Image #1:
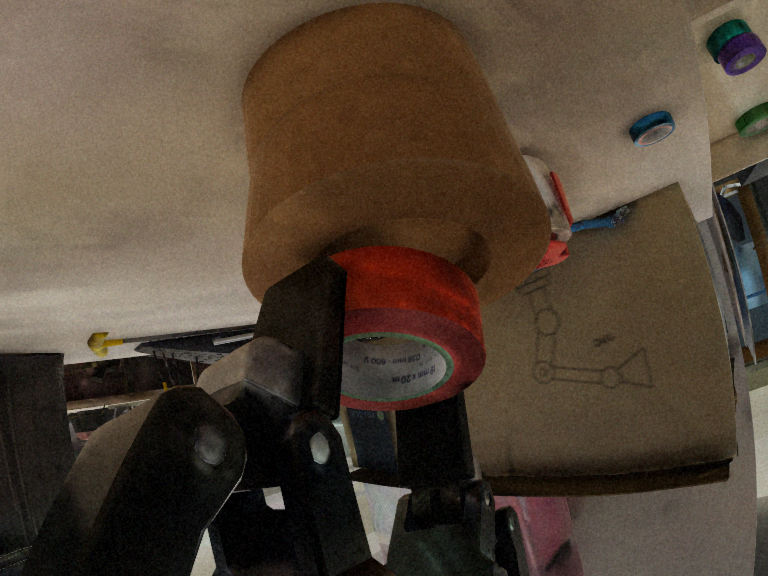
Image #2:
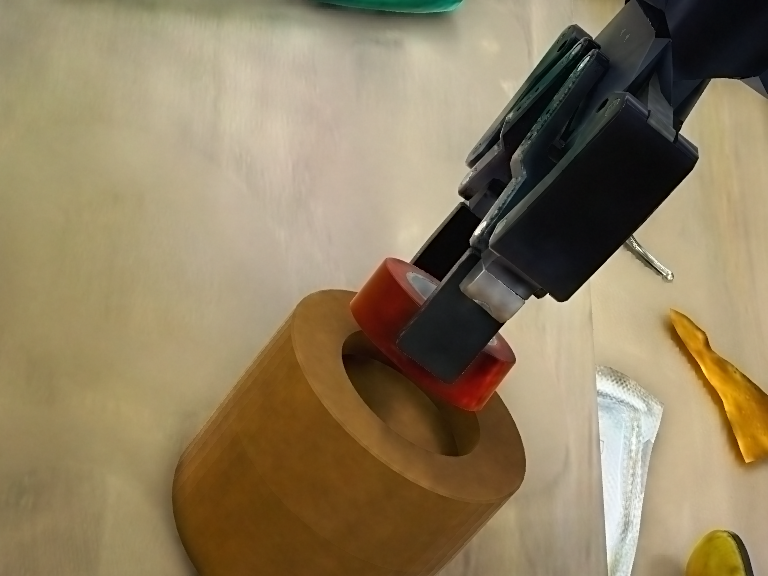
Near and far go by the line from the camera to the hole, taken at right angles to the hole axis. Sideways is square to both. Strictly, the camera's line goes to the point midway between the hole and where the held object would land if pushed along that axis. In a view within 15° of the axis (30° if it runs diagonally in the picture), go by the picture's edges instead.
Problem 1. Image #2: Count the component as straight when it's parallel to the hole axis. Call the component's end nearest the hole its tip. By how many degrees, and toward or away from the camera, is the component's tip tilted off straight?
15 degrees, toward the camera.

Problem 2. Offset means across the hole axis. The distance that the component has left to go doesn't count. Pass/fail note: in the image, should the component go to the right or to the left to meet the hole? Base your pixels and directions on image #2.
To the right
